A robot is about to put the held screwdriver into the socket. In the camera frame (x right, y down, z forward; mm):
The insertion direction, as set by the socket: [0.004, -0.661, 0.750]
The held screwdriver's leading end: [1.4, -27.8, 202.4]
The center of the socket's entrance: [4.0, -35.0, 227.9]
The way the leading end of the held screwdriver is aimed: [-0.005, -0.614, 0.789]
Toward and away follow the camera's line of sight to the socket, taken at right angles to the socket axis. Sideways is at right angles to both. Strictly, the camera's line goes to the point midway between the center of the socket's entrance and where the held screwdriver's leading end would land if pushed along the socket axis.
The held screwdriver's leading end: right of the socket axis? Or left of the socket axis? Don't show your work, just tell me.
left
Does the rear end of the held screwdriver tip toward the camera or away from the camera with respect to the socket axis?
toward
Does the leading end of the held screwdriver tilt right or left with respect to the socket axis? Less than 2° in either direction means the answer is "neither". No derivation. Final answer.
neither
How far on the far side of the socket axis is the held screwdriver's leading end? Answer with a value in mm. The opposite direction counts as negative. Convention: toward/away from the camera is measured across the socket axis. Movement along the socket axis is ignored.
-12
